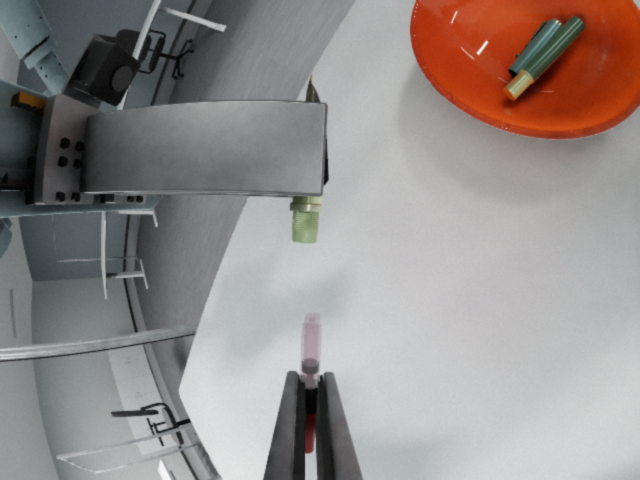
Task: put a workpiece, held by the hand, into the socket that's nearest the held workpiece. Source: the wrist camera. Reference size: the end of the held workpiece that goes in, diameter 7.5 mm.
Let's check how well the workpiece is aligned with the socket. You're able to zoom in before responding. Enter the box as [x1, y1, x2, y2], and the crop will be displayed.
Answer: [160, 180, 390, 410]
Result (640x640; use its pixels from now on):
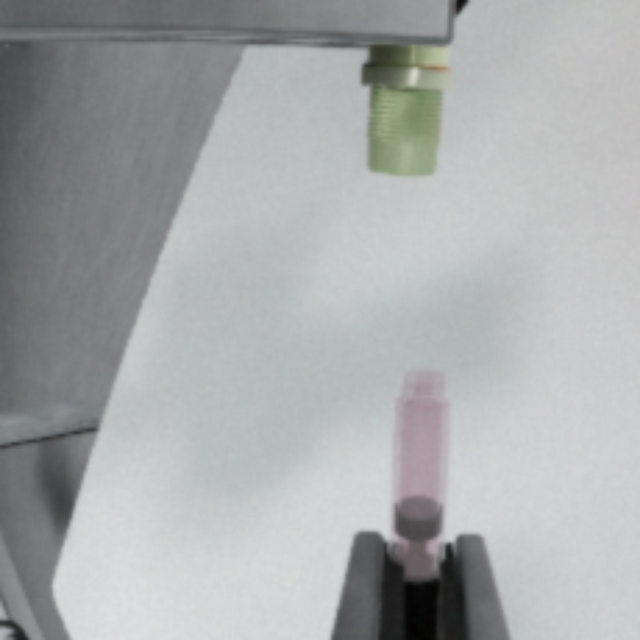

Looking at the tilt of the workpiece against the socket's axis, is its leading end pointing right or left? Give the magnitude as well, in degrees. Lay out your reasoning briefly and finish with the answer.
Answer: Leading end at (424, 376)
30 mm back along its center line: (416, 568)
If it were straight, that would be at (412, 569)
The difference has a component of 4.2 px right
At about 7.17 px/mm, that's 4.2 / 7.17 = 0.6 mm
Its back end leans asin(0.6 / 30) = 1° that way, so its leading end points left
Answer: 1 degree left

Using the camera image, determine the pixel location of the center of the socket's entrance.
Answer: (401, 172)

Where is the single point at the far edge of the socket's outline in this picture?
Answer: (402, 168)

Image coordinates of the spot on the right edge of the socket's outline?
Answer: (431, 173)

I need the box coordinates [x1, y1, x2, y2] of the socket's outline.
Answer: [372, 168, 431, 176]

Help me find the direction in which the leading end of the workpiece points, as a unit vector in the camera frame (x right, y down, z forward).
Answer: [0.05, -0.99, -0.12]

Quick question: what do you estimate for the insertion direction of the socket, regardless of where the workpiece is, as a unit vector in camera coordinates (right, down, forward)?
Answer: [0.06, -0.99, -0.11]

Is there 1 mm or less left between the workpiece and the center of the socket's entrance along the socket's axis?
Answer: no

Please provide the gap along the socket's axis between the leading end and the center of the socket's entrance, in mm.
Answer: 25.3

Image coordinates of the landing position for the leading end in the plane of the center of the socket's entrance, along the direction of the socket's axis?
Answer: (436, 176)

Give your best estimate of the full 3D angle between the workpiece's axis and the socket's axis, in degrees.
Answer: 1

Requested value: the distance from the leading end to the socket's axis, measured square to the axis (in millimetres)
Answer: 4.9
